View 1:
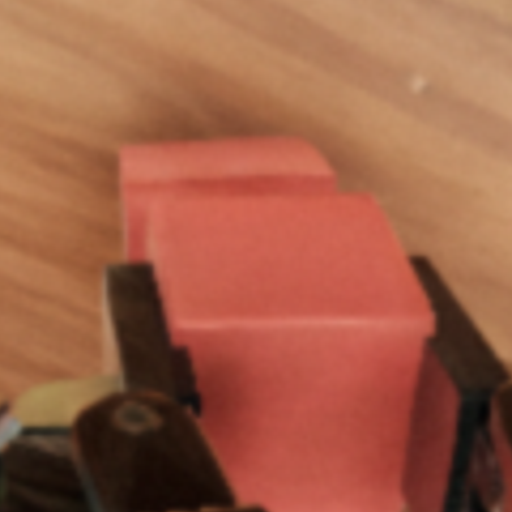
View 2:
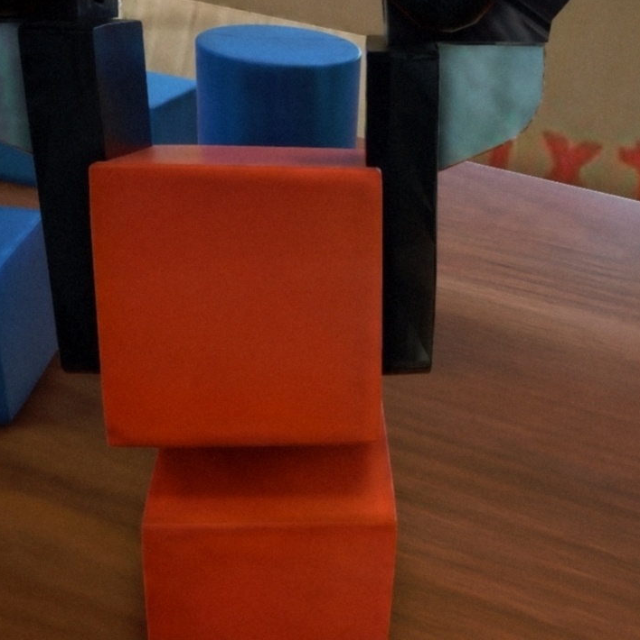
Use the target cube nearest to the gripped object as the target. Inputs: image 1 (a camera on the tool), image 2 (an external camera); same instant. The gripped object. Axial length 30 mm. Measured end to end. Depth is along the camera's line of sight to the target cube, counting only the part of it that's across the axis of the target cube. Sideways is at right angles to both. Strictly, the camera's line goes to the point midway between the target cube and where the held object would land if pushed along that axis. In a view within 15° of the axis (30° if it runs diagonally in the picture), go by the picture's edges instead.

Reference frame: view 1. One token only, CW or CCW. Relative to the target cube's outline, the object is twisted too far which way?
CW
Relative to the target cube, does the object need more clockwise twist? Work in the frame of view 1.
No.
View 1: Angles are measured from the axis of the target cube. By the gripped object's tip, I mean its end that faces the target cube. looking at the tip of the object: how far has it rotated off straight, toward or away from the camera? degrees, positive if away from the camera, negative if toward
-15°
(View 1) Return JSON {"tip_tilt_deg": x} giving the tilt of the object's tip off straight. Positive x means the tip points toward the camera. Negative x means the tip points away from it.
{"tip_tilt_deg": 15}
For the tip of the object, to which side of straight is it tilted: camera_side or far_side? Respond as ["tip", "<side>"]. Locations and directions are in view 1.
["tip", "camera_side"]
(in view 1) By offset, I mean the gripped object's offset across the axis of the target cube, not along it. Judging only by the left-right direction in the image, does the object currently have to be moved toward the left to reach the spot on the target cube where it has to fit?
Yes
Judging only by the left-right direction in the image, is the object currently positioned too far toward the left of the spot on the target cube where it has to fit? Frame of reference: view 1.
No
